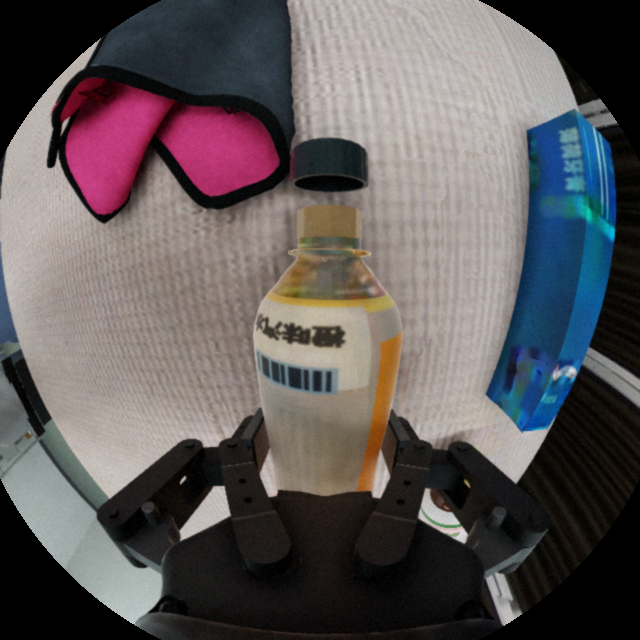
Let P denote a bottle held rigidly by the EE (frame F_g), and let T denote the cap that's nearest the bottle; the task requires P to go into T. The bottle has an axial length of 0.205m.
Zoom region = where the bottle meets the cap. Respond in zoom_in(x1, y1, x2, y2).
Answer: zoom_in(140, 130, 480, 470)
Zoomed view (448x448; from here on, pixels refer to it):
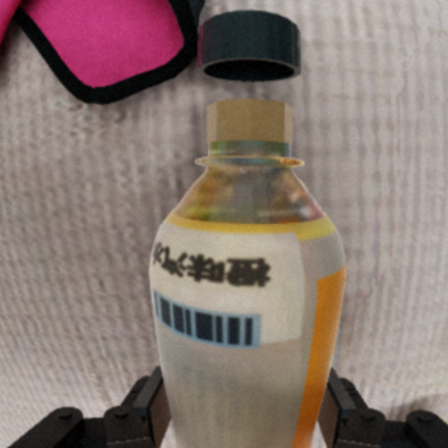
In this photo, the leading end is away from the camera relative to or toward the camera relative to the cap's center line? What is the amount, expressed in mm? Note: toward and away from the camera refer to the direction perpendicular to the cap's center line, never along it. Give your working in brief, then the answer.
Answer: Leading end at [250, 106], cap at [249, 71]
Gap along the axis ≈ 11.3 mm
Pushed straight in, it lands at [250, 71]
Its miss has a component of 0.0 px toward the camera
Scale that way ≈ 0.77 px/mm
Offset = 0.0 / 0.77 = 0.0 mm
Final answer: 0.0 mm
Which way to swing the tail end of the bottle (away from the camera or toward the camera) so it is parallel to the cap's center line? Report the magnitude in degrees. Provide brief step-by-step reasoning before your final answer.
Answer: Leading end at [250, 106]
50 mm back along its center line: [247, 265]
If it were straight, that would be at [247, 263]
The difference has a component of 2.0 px toward the camera
At about 1.04 px/mm, that's 2.0 / 1.04 = 1.9 mm
Its tail end leans asin(1.9 / 50) = 2° that way, so its leading end points away from the camera
Final answer: 2° away
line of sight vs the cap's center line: 76°
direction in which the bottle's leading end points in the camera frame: [0.01, -0.96, -0.26]
